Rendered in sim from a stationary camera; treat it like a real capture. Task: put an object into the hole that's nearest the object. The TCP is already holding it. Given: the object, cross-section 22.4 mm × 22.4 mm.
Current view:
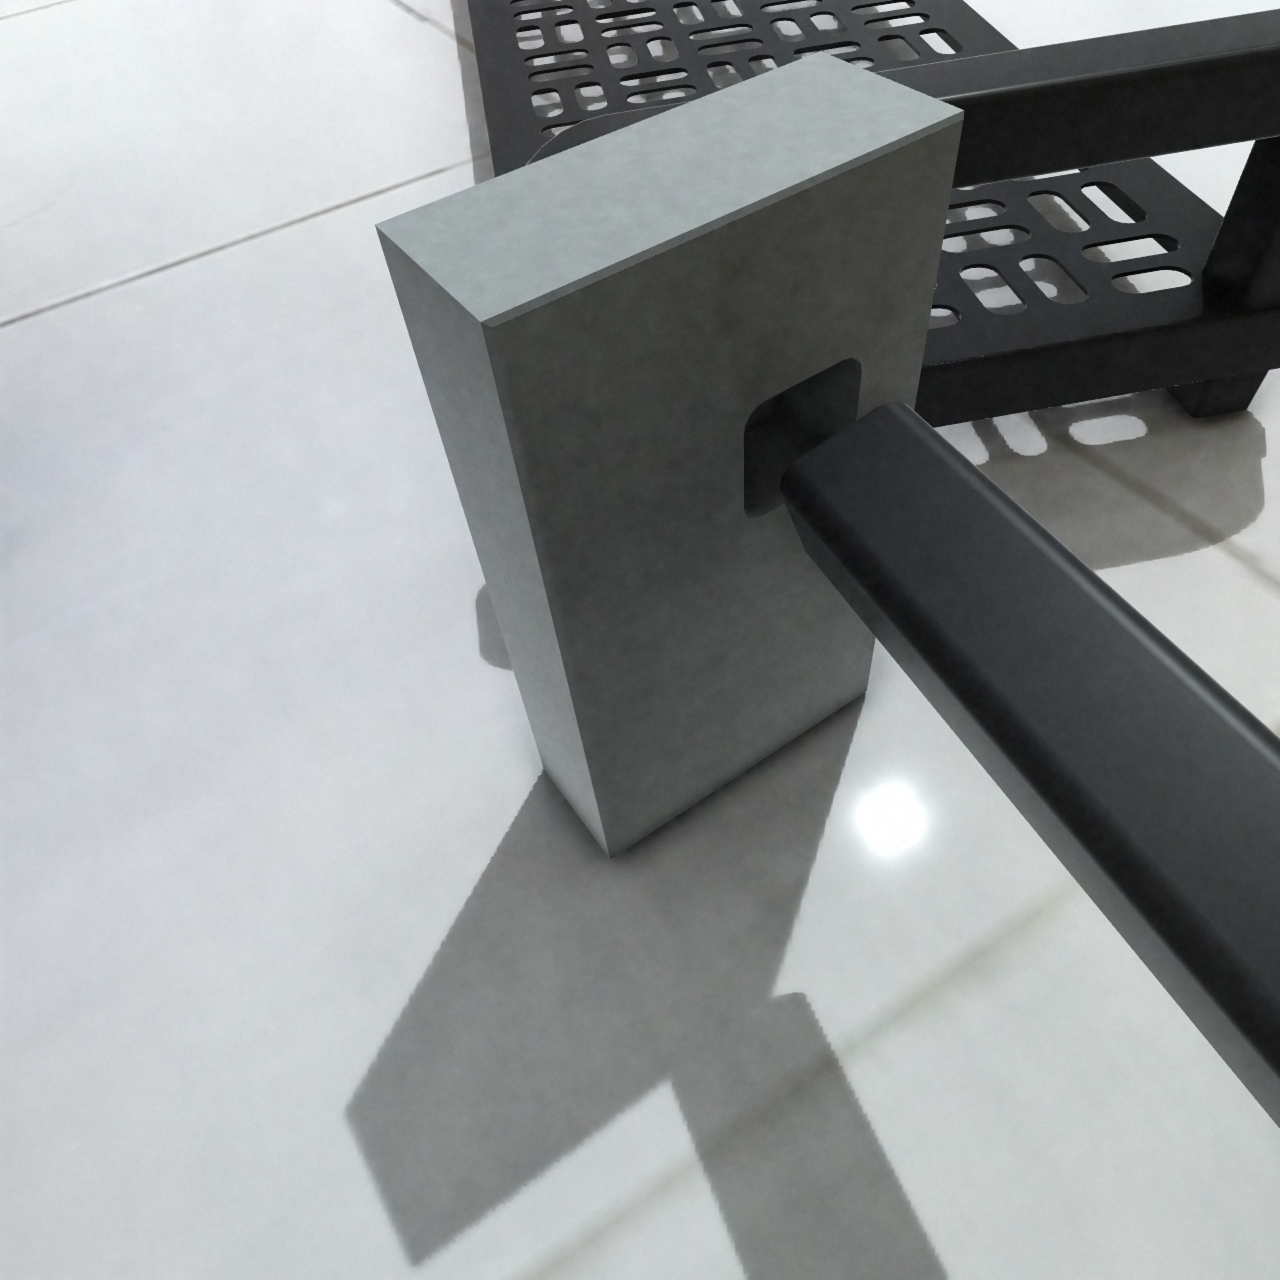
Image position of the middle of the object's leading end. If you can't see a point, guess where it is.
(853, 481)
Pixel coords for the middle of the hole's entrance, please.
(801, 440)
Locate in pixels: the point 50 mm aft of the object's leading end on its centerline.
(1071, 711)
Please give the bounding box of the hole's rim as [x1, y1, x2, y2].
[743, 349, 864, 526]
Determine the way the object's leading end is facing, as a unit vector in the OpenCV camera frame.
[-0.38, -0.66, 0.65]
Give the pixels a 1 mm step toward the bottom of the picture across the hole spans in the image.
6.3
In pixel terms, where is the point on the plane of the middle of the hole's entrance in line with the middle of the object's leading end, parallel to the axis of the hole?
(792, 434)
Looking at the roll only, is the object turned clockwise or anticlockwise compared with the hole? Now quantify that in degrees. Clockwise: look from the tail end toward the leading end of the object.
anticlockwise, 18°
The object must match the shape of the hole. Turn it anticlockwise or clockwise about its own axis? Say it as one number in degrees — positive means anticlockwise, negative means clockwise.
-18
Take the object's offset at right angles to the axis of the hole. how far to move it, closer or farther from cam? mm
farther, 3.3 mm
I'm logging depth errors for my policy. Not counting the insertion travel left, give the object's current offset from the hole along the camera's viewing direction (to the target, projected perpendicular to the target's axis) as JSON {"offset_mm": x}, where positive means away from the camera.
{"offset_mm": -3.3}
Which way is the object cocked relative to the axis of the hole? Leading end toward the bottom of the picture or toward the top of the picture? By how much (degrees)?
up, 7°
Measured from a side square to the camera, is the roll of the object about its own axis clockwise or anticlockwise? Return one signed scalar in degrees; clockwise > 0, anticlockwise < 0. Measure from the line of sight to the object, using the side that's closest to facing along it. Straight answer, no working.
16
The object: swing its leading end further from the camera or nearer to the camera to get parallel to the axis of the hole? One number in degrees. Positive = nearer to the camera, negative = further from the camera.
10
